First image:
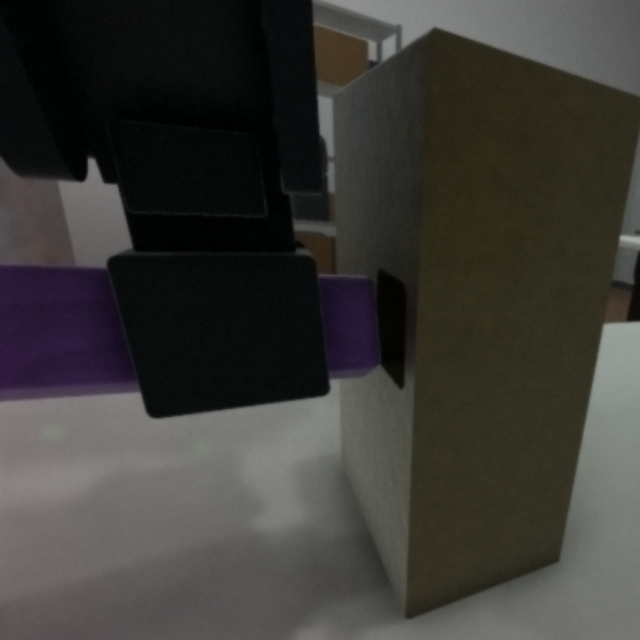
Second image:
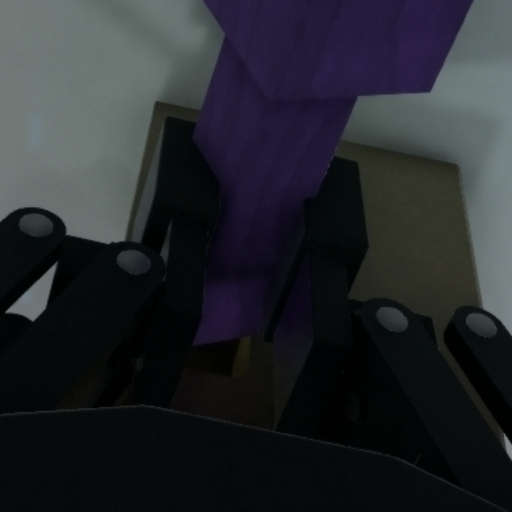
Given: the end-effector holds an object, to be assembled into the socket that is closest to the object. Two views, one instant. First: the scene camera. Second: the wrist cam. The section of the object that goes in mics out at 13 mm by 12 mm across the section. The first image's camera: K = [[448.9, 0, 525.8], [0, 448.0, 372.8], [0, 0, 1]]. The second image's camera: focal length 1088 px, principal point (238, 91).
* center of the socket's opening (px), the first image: (390, 327)
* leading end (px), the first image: (371, 329)
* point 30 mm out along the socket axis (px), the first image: (128, 335)
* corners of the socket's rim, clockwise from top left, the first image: (377, 266), (407, 285), (403, 393), (376, 359)
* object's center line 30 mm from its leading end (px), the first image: (102, 334)
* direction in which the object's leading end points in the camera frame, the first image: [0.87, -0.07, 0.48]
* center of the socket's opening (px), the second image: (196, 322)
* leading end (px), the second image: (201, 307)
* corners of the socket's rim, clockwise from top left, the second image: (150, 270), (254, 291), (247, 379), (133, 357)
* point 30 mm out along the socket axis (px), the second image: (244, 149)
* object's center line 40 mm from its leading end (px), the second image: (291, 65)
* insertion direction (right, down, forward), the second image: [-0.21, 0.80, 0.57]
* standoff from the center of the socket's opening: 3 mm
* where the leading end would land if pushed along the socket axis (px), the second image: (197, 321)
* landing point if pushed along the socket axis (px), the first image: (389, 329)

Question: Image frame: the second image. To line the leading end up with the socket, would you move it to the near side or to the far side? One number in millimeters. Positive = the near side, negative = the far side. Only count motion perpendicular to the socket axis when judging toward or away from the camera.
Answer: 0

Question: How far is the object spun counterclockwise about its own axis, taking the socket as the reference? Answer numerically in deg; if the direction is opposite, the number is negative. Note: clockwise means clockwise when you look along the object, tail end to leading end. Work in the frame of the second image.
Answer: 28

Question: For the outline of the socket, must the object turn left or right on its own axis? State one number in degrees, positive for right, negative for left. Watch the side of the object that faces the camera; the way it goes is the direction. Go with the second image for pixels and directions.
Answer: -28

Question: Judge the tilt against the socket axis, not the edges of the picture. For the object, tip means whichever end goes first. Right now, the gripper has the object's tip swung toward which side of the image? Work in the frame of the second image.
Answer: Left

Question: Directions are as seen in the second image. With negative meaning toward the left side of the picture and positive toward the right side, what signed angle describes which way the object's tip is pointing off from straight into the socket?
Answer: -4°
